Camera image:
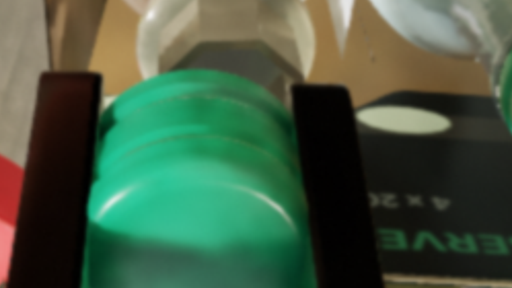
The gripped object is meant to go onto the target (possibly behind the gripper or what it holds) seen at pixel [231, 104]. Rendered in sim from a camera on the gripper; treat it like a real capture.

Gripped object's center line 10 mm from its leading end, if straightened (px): (196, 208)
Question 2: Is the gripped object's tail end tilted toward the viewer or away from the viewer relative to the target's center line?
Away
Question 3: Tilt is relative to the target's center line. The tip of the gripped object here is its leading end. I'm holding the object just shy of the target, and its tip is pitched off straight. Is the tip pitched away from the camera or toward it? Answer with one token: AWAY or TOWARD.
TOWARD
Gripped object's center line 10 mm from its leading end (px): (196, 214)
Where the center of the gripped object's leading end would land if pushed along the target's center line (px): (194, 107)
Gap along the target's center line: 10 mm
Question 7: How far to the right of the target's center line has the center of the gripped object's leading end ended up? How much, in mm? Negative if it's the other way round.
-5
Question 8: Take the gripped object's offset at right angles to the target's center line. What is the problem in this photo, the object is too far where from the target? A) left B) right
A
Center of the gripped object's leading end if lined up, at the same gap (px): (235, 151)
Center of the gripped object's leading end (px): (195, 154)
